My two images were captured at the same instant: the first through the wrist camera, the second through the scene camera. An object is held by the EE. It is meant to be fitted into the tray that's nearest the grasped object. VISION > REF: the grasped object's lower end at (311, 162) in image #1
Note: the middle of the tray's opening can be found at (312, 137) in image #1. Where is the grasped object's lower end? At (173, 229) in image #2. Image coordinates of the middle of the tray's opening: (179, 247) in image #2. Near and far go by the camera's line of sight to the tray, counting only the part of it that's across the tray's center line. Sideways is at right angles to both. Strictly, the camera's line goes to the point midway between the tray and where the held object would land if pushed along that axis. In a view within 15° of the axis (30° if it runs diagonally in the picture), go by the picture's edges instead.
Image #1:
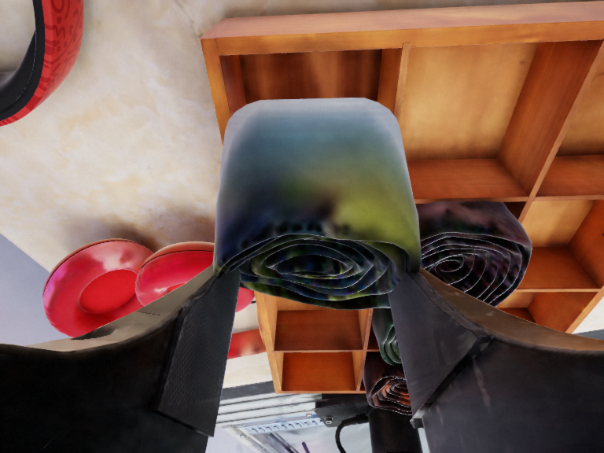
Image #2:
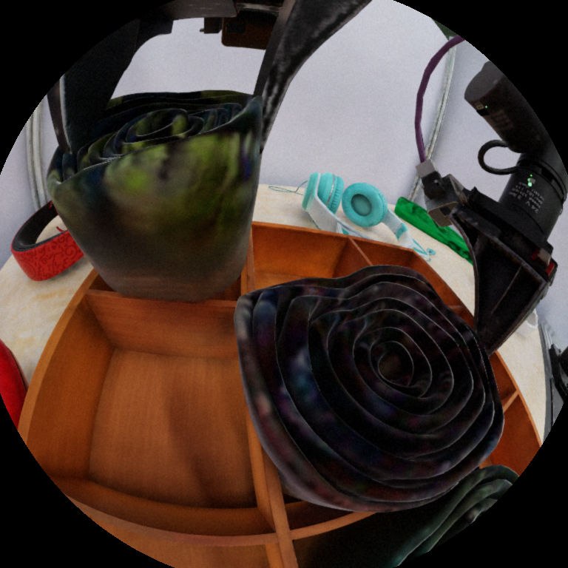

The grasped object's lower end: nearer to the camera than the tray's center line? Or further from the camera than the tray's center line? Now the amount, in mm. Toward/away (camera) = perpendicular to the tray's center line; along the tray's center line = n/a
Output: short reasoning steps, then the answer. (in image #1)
Image #1: leading end at (311, 162), tray at (312, 137)
Image #2: leading end at (173, 229), tray at (179, 247)
Let g be the gap along the axis, d the offset away from image #1's camera, and s the offset to the right in image #1
s ≈ -0.3 mm
In image #1 it looks 11.5 mm out along the axis: 0.43 g + 0.9 d = 11.5
In image #2 it looks 9.6 mm out along the axis: 0.87 g - 0.47 d - 0.16 s = 9.6
Solving: g = 14.2 mm, d = 6.0 mm
So: Further, 6.0 mm

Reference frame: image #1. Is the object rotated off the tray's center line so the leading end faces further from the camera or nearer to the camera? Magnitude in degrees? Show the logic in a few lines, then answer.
If it were straight, the object would be seen about 30° from end-on
It's seen about 50° from end-on
Its back end leans 50 - 30 = 20° further from the camera, so its leading end points nearer to the camera
So: Nearer, 20 deg
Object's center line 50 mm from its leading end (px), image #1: (311, 254)
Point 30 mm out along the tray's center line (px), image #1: (312, 168)
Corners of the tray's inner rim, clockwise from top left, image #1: (218, 55), (403, 47), (382, 200), (246, 203)
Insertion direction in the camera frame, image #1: [0.02, -0.65, 0.76]
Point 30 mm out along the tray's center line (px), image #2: (177, 197)
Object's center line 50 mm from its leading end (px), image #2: (158, 139)
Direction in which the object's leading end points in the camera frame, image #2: [-0.23, 0.49, 0.84]
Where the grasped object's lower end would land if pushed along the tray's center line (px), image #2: (175, 252)
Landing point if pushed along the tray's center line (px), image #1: (311, 148)

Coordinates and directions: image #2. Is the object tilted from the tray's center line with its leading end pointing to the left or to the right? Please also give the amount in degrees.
Right, 7 deg

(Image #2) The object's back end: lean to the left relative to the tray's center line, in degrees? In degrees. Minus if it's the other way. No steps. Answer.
7

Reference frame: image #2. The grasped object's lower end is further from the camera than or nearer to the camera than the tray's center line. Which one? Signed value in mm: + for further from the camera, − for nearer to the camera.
-5.5

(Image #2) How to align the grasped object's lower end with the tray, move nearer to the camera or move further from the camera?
Further
